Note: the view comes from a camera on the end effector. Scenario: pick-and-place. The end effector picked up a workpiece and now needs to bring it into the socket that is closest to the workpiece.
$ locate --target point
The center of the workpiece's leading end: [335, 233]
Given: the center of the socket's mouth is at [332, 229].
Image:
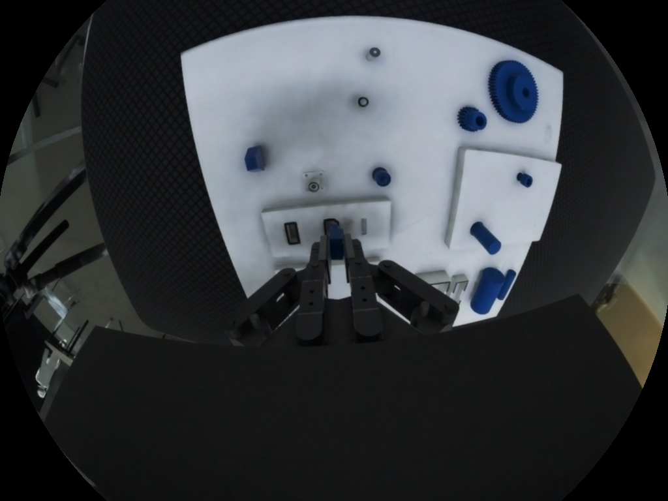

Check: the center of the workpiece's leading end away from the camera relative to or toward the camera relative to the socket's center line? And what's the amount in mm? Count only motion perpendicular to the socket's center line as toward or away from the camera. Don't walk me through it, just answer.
0 mm
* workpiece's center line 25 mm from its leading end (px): [336, 249]
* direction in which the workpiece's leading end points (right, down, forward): [-0.03, -0.58, 0.81]
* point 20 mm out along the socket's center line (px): [332, 241]
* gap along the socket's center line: 6 mm
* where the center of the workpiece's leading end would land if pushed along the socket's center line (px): [335, 229]
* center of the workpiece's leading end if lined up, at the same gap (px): [332, 233]
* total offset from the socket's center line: 3 mm
